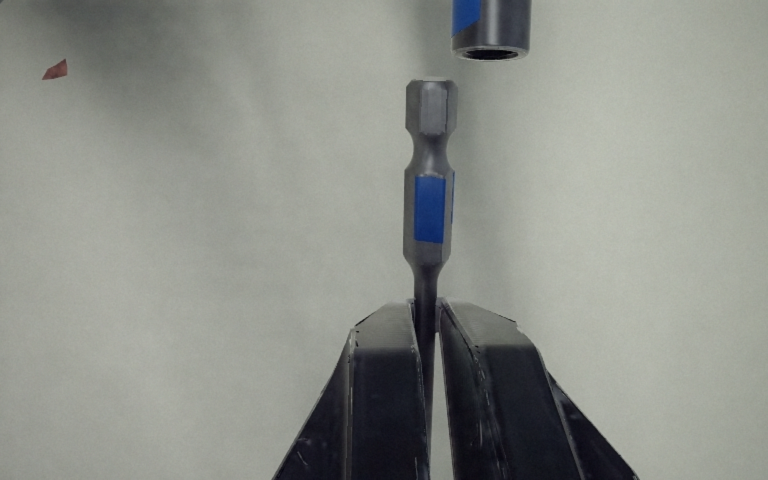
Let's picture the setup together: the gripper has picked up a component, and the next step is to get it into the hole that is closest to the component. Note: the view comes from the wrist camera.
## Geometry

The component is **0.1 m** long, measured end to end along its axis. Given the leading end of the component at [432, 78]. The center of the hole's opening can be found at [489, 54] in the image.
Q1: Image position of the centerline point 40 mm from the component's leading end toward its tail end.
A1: [423, 342]
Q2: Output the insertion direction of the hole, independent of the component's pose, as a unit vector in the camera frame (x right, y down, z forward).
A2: [0.03, -1.00, -0.08]
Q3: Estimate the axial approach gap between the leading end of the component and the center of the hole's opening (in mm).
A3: 2.9 mm
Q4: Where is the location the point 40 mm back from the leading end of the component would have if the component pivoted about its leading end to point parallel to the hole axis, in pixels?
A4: [423, 368]
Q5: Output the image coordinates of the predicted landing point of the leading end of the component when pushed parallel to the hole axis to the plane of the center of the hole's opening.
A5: [433, 56]
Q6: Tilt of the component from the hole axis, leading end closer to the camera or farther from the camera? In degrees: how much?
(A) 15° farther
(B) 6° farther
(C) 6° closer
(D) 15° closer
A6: D
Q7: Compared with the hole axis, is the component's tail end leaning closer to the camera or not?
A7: No
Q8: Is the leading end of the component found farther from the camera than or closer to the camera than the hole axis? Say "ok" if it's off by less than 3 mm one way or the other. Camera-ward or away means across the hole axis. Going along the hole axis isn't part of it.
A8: ok
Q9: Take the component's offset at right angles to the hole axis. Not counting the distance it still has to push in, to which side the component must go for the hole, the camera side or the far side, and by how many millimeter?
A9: To the camera side, 1.6 mm.
